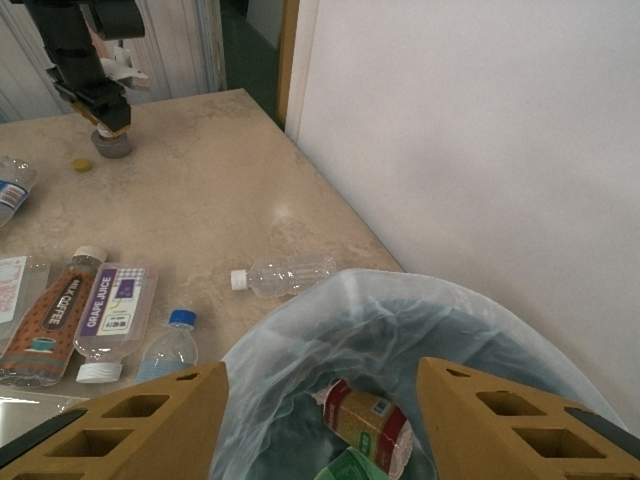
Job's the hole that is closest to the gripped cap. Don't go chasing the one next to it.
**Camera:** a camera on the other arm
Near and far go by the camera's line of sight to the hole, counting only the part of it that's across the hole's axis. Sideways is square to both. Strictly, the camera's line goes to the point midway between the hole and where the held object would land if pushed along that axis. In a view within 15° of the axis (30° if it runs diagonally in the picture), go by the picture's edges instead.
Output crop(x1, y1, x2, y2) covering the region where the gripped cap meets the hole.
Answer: crop(50, 80, 150, 180)
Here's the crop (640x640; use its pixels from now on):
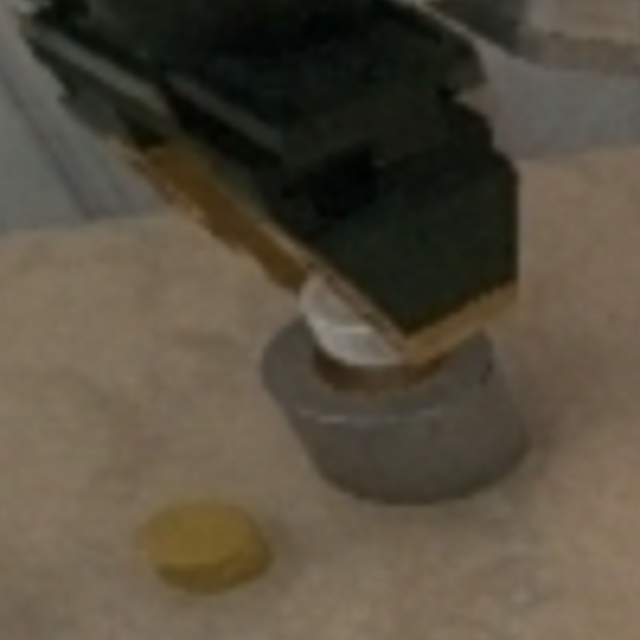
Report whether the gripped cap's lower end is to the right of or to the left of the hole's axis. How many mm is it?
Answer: right, 3.5 mm
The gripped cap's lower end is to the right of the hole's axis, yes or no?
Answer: yes
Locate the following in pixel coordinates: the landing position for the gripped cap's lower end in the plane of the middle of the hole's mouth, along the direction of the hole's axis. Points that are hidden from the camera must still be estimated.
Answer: (392, 356)
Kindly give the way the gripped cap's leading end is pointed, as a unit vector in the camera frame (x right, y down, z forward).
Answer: [-0.24, 0.49, 0.84]
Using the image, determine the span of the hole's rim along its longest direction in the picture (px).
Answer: 134 px
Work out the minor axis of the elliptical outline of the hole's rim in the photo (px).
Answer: 70 px
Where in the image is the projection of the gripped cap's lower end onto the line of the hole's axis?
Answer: (365, 332)
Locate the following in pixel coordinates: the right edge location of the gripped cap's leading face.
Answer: (437, 320)
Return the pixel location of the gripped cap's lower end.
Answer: (379, 331)
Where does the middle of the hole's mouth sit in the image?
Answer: (378, 357)
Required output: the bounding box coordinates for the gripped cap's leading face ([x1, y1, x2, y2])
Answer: [318, 297, 439, 366]
